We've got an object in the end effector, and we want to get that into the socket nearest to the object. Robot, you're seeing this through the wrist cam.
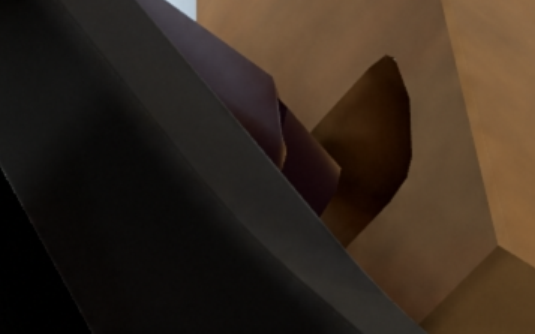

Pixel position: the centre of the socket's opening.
[349, 162]

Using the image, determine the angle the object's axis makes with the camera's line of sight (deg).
61.9

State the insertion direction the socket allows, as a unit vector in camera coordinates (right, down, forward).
[0.81, 0.53, 0.25]

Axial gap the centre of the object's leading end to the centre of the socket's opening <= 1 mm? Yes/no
Yes

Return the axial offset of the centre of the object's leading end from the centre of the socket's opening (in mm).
0.4

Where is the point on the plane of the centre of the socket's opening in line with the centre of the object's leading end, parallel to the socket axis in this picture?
[311, 203]

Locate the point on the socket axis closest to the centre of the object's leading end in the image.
[343, 159]

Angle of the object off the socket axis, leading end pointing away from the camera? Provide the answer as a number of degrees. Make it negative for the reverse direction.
4.5

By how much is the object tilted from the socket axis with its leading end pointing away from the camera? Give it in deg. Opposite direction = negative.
4.5

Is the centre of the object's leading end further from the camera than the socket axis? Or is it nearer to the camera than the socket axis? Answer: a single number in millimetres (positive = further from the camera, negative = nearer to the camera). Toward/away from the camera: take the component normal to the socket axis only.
1.6

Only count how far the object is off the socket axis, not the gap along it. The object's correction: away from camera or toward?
Toward the camera.

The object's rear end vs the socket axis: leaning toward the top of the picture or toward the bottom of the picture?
Up

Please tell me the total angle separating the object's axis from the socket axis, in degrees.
5.5
